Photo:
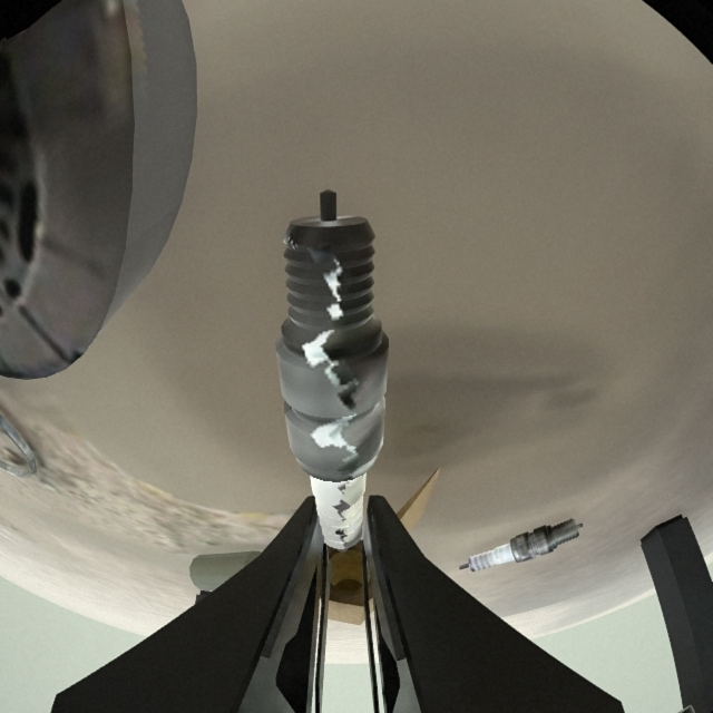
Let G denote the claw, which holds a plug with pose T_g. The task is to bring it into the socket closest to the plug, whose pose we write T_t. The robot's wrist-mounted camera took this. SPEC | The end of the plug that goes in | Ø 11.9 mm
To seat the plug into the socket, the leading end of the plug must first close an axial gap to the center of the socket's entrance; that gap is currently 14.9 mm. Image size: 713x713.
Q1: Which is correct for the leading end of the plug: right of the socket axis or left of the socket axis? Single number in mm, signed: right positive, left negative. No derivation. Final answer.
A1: -1.8

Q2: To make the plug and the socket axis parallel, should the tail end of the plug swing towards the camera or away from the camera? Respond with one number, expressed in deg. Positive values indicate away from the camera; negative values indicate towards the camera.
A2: -9.5

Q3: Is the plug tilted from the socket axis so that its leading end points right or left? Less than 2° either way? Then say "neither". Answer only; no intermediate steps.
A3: neither

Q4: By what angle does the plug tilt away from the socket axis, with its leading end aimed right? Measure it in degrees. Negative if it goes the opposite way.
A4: 0.4

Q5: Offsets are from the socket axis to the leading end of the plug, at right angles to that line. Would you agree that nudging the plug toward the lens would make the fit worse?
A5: No

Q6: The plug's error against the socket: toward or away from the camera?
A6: Away

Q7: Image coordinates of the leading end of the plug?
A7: (342,547)

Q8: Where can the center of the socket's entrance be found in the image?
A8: (349,570)

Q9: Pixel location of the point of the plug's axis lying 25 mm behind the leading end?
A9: (339,494)

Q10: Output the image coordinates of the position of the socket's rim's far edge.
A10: (348,549)

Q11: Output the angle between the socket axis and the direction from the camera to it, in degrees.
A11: 16.1

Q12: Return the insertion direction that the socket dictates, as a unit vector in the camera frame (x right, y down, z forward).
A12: [-0.01, 0.77, 0.64]

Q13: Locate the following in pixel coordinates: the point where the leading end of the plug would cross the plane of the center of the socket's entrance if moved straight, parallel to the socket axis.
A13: (343,562)

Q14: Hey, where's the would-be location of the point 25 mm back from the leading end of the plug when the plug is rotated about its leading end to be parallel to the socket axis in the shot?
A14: (340,510)

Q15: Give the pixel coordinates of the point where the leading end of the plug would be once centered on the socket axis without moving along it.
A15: (349,555)
